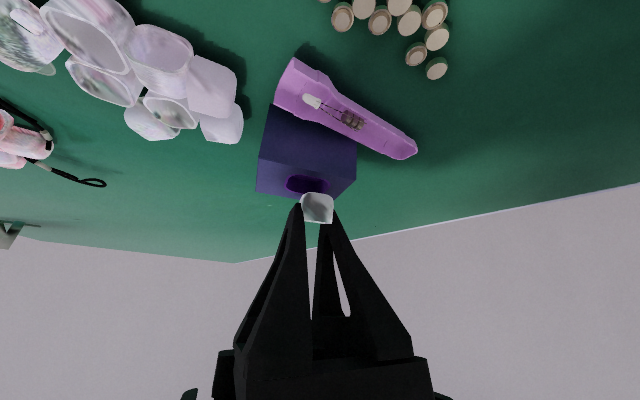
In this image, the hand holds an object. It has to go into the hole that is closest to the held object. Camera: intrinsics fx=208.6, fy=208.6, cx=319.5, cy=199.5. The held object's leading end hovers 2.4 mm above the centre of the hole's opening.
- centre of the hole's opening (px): (306, 186)
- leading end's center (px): (317, 194)
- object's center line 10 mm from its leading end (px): (315, 211)
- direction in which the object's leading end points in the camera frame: [0.13, -0.98, 0.16]
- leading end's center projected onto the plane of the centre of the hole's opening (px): (317, 191)
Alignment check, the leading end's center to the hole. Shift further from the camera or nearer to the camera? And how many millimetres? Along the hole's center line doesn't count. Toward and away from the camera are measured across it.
6.1 mm nearer
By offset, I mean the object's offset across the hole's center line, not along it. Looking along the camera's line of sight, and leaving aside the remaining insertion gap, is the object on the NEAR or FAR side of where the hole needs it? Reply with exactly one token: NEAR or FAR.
FAR
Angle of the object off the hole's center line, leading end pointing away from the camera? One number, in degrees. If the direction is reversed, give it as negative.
-13
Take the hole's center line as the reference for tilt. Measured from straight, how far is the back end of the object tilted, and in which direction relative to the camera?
13°, away from the camera
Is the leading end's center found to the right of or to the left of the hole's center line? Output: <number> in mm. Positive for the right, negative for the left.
6.9
